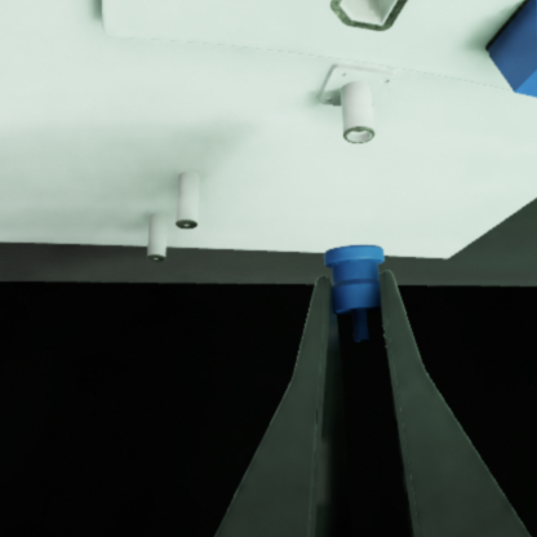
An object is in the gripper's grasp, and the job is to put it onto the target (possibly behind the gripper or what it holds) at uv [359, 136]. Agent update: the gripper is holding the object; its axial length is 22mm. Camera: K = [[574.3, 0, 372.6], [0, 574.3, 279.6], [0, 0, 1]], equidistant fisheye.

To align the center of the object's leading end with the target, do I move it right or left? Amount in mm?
3.5 mm right
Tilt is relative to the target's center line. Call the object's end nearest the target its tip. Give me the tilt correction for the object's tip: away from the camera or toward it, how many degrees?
Away from the camera, 8°
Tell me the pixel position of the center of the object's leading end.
[353, 250]
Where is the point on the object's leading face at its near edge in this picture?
[352, 244]
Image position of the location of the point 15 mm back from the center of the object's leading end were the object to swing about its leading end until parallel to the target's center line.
[357, 310]
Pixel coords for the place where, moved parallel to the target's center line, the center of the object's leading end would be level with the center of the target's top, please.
[345, 136]
